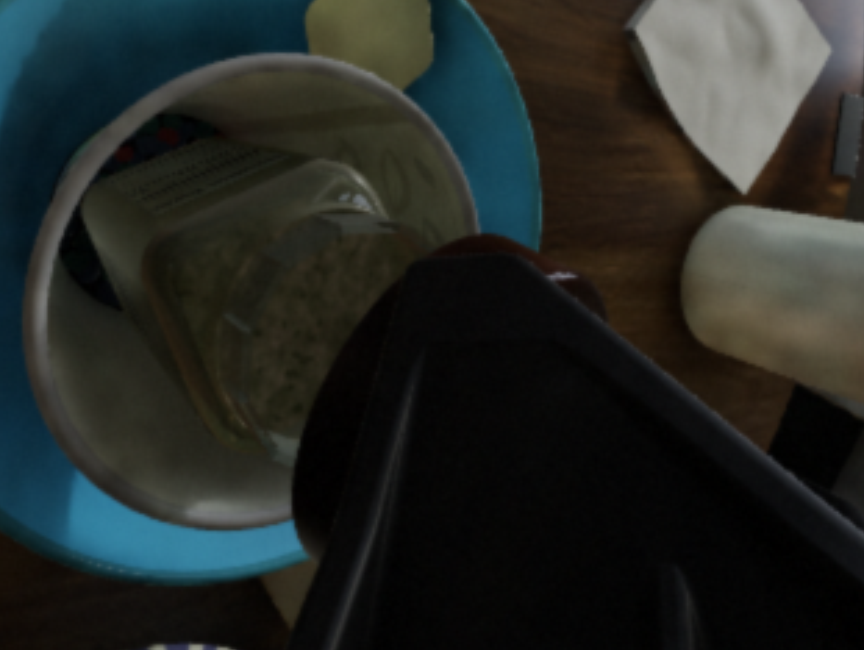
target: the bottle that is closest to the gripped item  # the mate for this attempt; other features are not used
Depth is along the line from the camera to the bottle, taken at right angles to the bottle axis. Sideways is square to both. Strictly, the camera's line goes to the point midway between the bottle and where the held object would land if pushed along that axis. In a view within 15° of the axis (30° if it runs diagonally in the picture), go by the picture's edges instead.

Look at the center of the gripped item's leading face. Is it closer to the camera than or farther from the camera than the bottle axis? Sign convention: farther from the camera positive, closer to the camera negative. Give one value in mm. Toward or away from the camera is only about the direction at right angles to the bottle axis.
-0.4
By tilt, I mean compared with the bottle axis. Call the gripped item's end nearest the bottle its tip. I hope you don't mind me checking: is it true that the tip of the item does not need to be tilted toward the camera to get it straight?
Yes
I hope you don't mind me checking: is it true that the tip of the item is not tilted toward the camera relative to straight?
No
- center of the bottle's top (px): [364, 350]
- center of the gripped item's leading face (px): [433, 401]
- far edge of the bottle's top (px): [448, 406]
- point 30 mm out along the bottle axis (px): [491, 434]
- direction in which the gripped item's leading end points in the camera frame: [-0.71, -0.29, 0.64]
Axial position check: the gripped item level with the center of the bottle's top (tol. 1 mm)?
no
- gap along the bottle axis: 19.1 mm
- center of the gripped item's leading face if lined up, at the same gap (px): [437, 398]
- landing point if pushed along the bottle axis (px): [361, 352]
